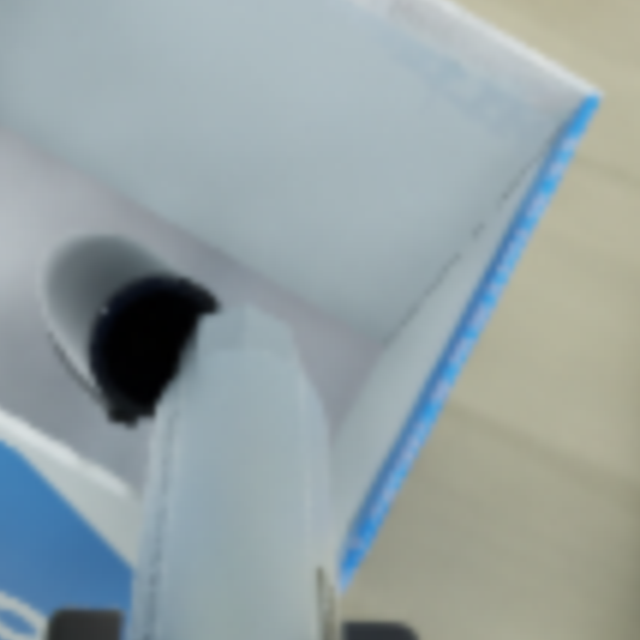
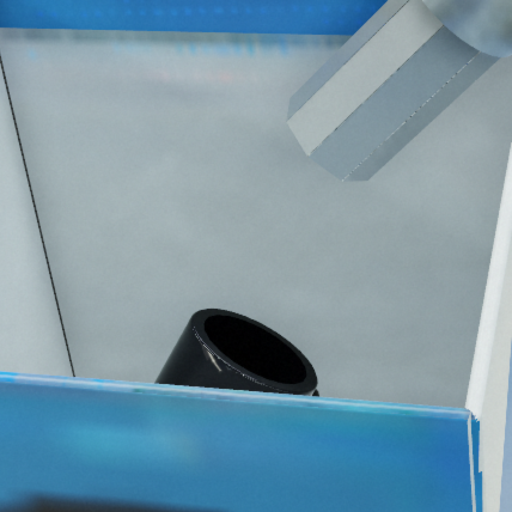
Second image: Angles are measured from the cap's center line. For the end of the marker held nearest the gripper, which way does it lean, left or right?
right
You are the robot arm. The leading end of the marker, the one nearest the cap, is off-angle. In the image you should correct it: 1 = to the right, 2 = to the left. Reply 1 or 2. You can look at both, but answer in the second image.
1
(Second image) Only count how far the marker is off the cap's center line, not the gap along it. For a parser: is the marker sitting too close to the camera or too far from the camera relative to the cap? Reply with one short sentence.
It is too close to the camera.
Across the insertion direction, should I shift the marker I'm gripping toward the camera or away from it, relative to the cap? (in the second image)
I should shift it away from the camera.
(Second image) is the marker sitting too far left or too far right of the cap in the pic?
too far left
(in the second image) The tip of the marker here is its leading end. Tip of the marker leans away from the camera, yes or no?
Yes
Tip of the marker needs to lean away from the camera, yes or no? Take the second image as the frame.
No
